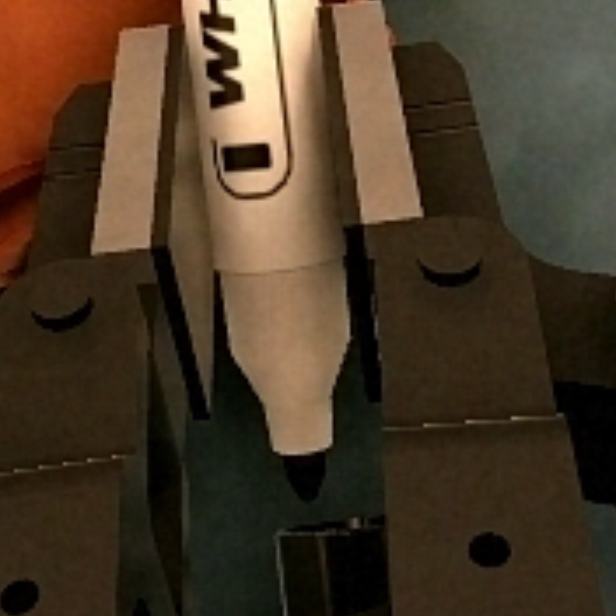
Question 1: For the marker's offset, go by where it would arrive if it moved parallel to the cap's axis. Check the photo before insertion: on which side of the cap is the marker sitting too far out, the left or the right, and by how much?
The left, 3.6 mm

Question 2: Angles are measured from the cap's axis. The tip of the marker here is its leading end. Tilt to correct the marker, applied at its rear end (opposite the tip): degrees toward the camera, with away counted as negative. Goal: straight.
-15.7°

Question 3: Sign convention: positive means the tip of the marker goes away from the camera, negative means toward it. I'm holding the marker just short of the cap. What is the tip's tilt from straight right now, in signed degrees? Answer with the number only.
15.7

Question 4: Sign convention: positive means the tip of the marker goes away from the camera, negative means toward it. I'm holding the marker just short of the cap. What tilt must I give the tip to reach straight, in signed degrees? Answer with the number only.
-15.7
